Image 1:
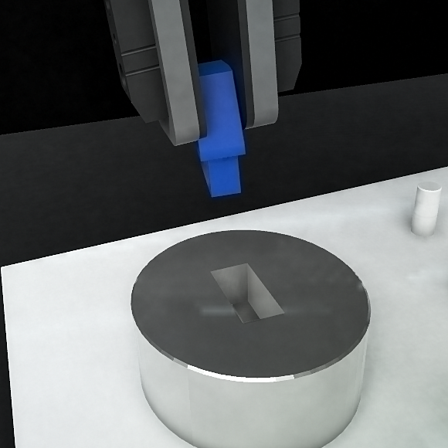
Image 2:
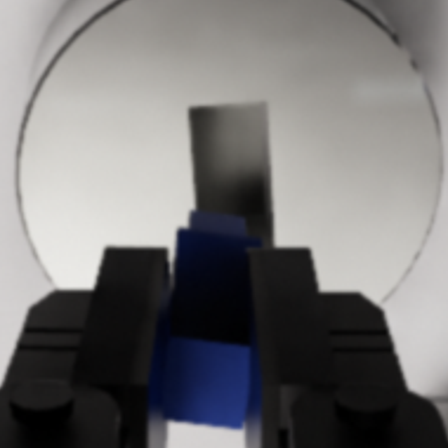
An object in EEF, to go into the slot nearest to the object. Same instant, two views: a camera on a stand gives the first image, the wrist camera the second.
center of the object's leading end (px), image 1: [219, 177]
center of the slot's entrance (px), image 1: [245, 291]
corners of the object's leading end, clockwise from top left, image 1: [200, 163], [226, 159], [241, 192], [211, 197]
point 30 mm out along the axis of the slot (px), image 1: [244, 190]
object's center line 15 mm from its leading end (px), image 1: [212, 116]
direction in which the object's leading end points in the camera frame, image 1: [0.18, 0.88, 0.44]
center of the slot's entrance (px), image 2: [232, 179]
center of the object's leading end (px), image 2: [206, 283]
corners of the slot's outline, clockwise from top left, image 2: [187, 107], [267, 100], [275, 248], [198, 255]
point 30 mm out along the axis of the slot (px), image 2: [251, 266]
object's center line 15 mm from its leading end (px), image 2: [206, 337]
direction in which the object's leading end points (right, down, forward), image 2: [-0.04, -0.33, 0.94]
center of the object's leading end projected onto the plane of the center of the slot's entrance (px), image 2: [190, 180]
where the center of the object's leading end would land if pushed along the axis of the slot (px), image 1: [223, 295]
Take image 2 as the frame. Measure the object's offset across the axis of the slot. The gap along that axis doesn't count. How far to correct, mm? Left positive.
-5.8 mm
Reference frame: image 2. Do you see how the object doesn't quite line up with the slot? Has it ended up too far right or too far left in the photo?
It's ended up too far left.
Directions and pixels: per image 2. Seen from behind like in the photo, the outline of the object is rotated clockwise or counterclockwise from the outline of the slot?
clockwise
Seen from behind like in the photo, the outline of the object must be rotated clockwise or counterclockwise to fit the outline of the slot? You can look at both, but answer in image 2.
counterclockwise
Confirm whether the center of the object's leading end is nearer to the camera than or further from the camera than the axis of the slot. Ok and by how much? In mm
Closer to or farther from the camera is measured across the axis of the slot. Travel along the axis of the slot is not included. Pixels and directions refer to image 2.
1.0 mm nearer
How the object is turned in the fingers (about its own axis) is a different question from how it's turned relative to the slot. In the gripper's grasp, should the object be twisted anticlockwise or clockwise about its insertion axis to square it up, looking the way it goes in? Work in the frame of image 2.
Anticlockwise
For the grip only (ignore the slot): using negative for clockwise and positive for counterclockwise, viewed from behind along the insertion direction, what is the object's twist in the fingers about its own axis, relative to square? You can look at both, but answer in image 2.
-8.0°
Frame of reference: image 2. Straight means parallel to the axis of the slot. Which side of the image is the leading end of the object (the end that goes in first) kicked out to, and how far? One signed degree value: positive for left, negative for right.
-3.2°
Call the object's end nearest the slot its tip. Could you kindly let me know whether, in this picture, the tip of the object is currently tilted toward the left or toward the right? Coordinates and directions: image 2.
The tip is tilted toward the right.
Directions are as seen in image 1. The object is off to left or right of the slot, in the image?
Left
